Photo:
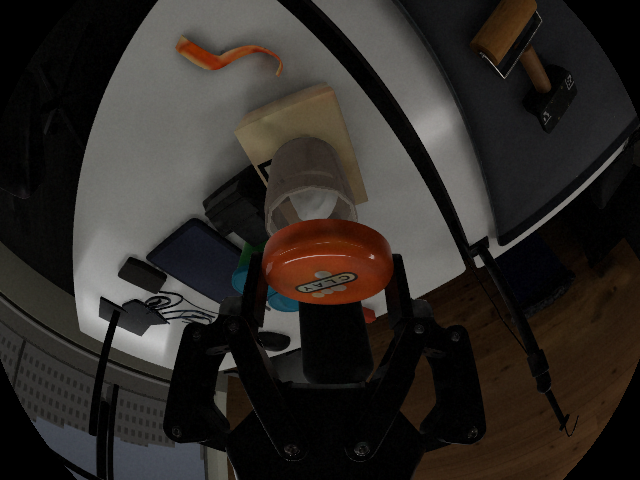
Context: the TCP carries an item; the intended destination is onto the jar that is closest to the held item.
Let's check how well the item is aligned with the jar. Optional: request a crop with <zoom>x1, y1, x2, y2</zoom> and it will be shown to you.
<zoom>240, 160, 450, 370</zoom>
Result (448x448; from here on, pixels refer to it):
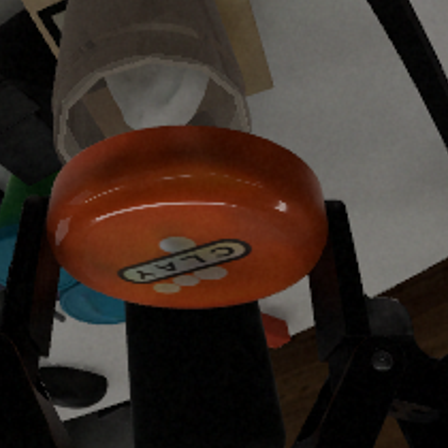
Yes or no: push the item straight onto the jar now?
No. Swing the item's rear end 8° to the right and 8° toward the viewer, pivoting on its leading end. Shift the item 6.9 mm to the left and 9.3 mm away from the viewer. Then push it straight on.
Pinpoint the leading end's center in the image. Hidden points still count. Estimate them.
(187, 212)
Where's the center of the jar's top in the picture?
(154, 139)
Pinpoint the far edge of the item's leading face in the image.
(194, 269)
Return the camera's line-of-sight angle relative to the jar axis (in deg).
42°
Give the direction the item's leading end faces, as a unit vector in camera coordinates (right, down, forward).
[0.03, -0.81, 0.59]
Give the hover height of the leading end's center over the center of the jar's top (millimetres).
40.6 mm
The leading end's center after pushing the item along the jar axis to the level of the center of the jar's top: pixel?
(172, 116)
